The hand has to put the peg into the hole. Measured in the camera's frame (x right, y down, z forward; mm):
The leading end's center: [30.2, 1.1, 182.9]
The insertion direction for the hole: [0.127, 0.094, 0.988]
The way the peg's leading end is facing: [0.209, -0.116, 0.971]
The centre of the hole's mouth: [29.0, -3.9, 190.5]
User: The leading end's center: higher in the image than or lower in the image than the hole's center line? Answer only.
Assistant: lower
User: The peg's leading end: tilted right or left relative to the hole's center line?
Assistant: right
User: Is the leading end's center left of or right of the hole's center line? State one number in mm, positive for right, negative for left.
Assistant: 2.1
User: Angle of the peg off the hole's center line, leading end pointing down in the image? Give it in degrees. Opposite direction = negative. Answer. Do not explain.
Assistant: -11.9
